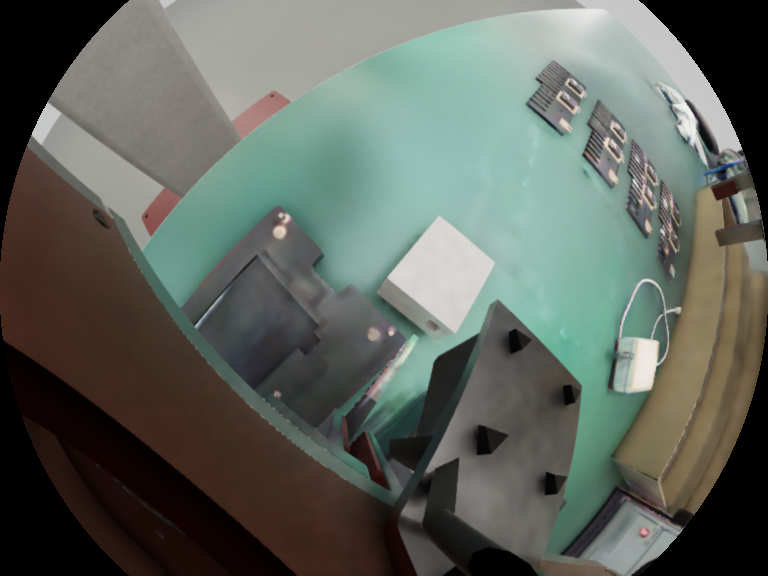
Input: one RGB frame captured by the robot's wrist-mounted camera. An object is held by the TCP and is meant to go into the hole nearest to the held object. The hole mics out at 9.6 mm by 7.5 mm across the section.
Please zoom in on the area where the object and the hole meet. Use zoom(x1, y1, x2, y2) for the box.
zoom(360, 290, 480, 410)
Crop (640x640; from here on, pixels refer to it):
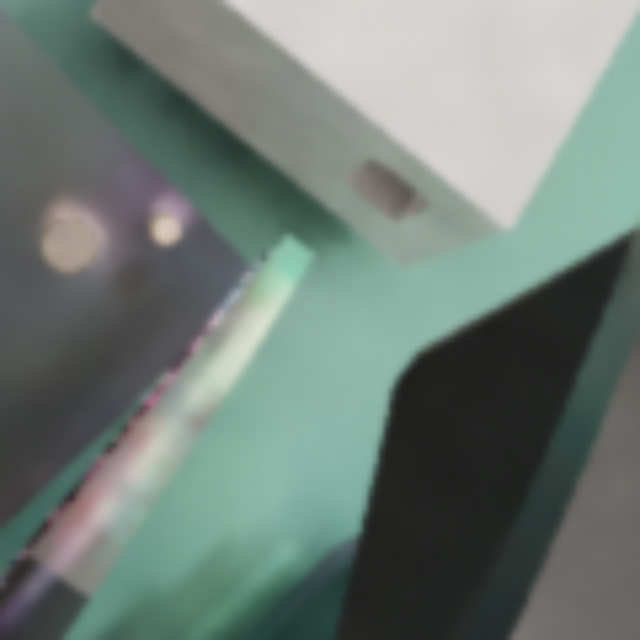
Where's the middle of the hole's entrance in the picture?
(385, 191)
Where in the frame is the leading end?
(288, 253)
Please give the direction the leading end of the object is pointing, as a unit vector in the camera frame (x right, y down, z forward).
[0.57, -0.70, 0.42]
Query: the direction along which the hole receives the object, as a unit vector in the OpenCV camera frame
[0.58, -0.71, 0.40]
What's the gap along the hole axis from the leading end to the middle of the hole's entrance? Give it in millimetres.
12.1 mm
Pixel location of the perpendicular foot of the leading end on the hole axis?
(320, 287)
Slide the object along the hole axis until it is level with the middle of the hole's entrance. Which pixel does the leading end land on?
(355, 156)
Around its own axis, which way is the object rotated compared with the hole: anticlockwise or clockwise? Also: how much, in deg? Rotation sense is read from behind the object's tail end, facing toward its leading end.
Can't tell exactly from this view: somewhere between 10° clockwise and 19° anticlockwise. I'd look again from closer, or from another side.
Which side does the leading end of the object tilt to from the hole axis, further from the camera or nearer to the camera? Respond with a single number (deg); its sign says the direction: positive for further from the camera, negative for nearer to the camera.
1
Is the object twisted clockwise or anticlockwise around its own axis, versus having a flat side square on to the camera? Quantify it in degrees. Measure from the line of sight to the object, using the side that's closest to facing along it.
Unclear from this view: probably between 29° clockwise and 0°. I'd look again from closer, or from another side.
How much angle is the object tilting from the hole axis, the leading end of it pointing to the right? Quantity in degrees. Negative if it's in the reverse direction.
-1
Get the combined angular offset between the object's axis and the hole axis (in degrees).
1
